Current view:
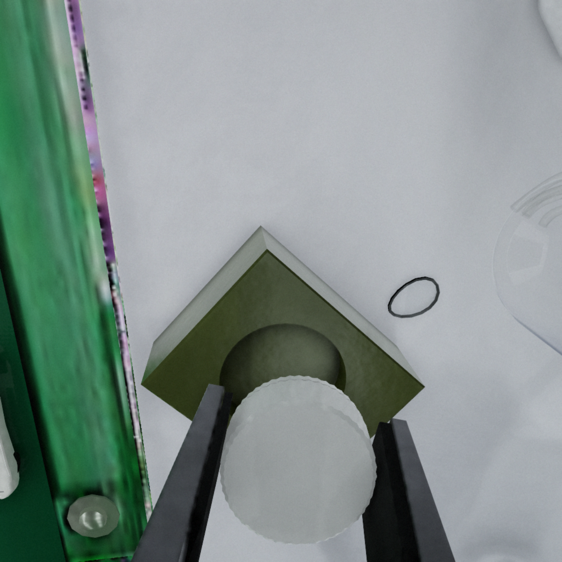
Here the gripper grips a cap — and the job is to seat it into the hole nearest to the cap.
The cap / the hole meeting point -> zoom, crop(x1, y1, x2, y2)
crop(140, 300, 400, 560)
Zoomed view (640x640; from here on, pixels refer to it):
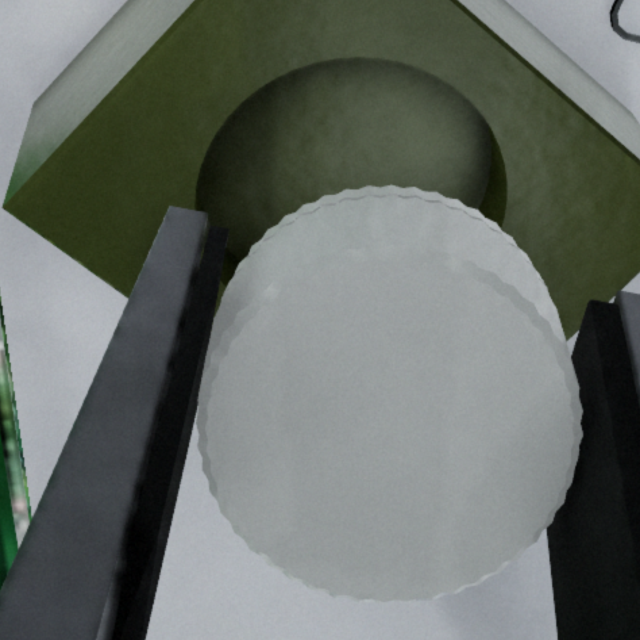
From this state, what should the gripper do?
Tilt the cap's tail end 4° right and 10° away from the camera, pivoting on its leading end. Then slide it straight in.
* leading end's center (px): (385, 348)
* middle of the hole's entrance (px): (352, 202)
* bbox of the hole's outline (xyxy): [194, 57, 507, 338]
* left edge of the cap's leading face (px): (217, 379)
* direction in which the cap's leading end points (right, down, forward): [0.01, -0.16, 0.99]
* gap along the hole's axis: 33.6 mm
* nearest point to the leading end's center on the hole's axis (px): (382, 349)
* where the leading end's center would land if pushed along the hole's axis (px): (355, 202)
